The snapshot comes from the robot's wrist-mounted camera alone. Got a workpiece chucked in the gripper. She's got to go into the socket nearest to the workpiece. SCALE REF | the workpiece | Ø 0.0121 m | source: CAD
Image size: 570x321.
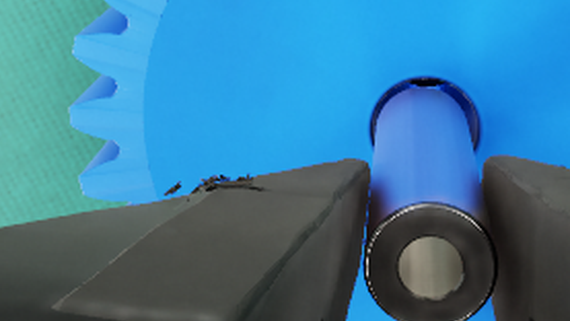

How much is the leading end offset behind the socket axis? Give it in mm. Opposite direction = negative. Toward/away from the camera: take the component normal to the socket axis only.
-0.4

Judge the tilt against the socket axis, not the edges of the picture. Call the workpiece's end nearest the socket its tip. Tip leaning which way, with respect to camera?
Away from the camera.

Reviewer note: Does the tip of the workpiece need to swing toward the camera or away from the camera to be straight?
The tip needs to swing 5° toward the camera.

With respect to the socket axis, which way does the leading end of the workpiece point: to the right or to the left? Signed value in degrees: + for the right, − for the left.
-1

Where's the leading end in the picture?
x=421, y=131

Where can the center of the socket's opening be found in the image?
x=424, y=130

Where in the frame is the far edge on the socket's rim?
x=423, y=179

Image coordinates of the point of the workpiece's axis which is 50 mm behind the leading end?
x=429, y=255

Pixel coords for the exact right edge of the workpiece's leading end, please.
x=468, y=132

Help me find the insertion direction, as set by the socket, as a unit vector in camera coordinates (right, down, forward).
[0.11, -0.27, 0.96]

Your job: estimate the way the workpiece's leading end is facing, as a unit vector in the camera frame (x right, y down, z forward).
[0.08, -0.19, 0.98]

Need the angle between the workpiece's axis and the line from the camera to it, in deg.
13 degrees

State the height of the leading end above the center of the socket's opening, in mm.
1.8 mm

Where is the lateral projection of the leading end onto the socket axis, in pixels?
x=424, y=134

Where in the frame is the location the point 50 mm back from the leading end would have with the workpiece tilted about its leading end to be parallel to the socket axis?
x=416, y=296

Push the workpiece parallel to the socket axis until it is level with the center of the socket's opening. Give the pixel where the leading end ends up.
x=422, y=127
